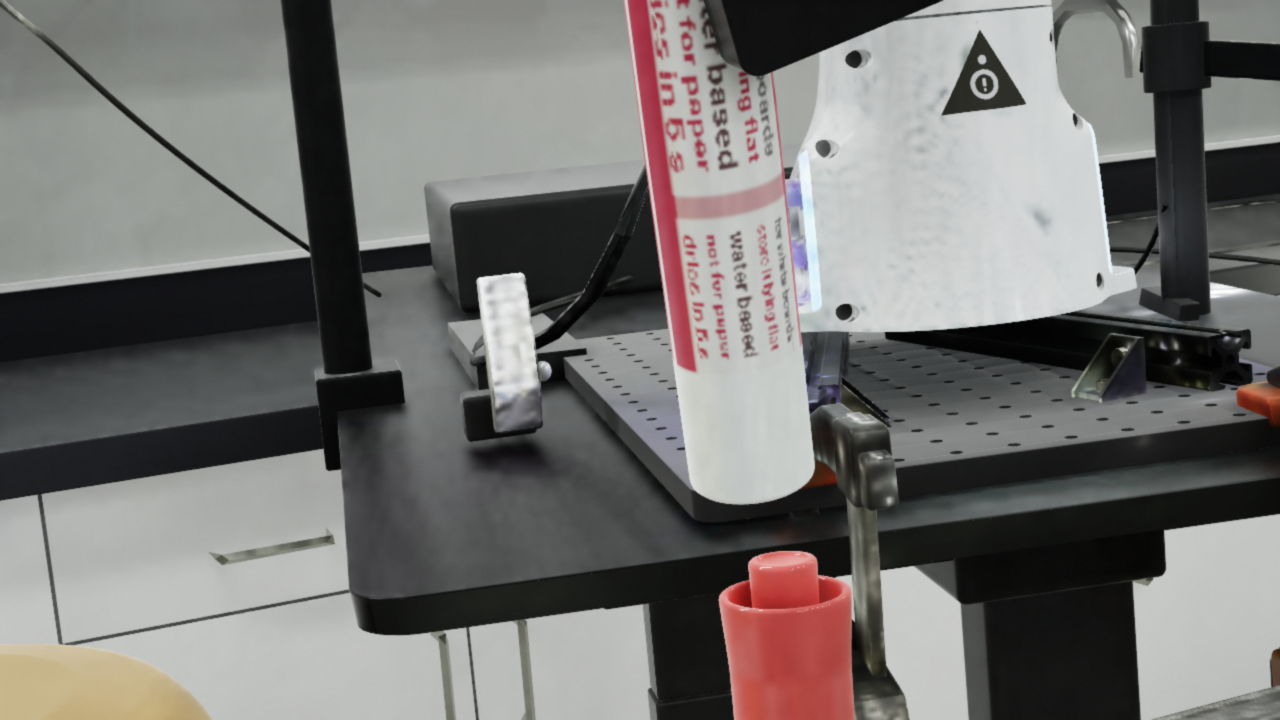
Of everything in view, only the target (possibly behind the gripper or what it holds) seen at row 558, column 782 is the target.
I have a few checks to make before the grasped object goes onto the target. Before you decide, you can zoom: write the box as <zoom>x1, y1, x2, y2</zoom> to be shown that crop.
<zoom>550, 280, 990, 720</zoom>
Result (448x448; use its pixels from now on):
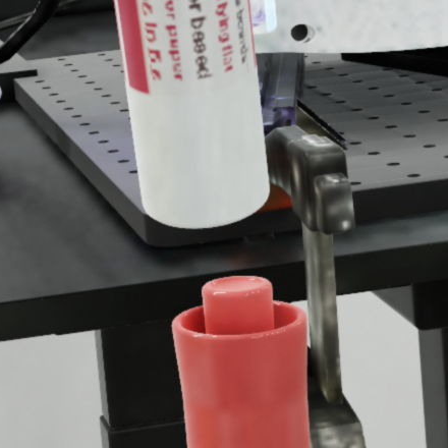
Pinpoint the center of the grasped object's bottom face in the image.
(206, 200)
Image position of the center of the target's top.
(236, 283)
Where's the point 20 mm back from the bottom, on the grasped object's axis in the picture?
(189, 62)
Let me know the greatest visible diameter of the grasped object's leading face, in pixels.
127 px
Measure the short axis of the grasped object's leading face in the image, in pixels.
57 px
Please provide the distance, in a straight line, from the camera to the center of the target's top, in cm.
26.4 cm
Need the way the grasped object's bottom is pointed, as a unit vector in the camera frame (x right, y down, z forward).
[0.13, 0.91, 0.39]
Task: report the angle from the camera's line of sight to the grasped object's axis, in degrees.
63 degrees
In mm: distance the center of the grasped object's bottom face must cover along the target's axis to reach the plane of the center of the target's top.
13.7 mm
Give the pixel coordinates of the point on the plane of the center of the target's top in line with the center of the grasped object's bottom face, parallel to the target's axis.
(214, 300)
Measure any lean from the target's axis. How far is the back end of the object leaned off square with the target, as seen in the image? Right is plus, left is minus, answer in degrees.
-2°
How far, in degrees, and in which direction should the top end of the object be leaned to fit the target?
2° to the right
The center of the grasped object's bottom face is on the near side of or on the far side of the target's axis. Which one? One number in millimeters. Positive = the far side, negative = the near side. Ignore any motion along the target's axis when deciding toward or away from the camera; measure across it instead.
-7.8
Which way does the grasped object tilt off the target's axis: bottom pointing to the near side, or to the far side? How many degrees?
Far side, 14 degrees
